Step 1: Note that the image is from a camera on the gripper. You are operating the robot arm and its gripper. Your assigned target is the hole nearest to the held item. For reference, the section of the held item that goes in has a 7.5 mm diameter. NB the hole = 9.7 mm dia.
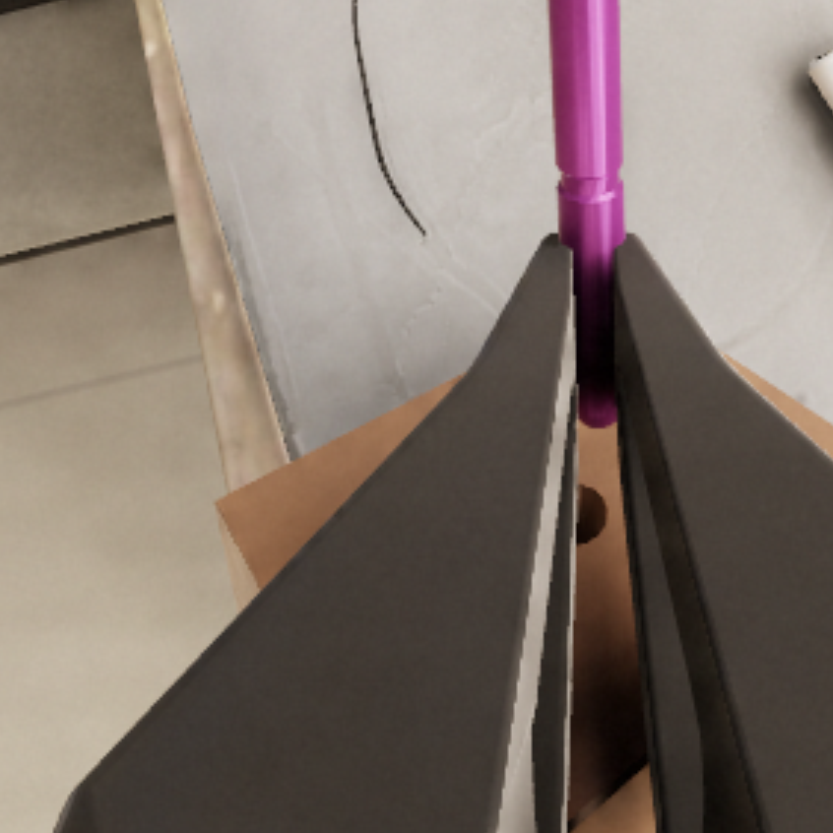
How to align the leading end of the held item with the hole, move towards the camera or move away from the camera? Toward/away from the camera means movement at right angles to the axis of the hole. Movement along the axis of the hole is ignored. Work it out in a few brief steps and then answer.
Leading end at (598, 413), hole at (568, 513)
Gap along the axis ≈ 12.6 mm
Pushed straight in, it lands at (603, 495)
Its miss has a component of 15.5 px away from the camera
Scale that way ≈ 6.37 px/mm
Offset = 15.5 / 6.37 = 2.4 mm
Answer: towards
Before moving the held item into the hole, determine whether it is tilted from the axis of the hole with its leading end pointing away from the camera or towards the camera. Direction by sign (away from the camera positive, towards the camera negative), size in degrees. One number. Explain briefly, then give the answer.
Leading end at (598, 413)
50 mm back along its center line: (584, 29)
If it were straight, that would be at (573, 25)
The difference has a component of 4.7 px towards the camera
At about 3.03 px/mm, that's 4.7 / 3.03 = 1.6 mm
Its rear end leans asin(1.6 / 50) = 2° that way, so its leading end points away from the camera
Answer: 2
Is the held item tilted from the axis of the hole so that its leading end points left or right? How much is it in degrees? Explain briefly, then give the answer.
Leading end at (598, 413)
50 mm back along its center line: (584, 29)
If it were straight, that would be at (573, 25)
The difference has a component of 9.8 px right
At about 9.44 px/mm, that's 9.8 / 9.44 = 1.0 mm
Its rear end leans asin(1.0 / 50) = 1° that way, so its leading end points left
Answer: 1° left
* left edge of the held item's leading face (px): (569, 414)
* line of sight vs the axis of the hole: 45°
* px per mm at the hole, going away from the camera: 6.5
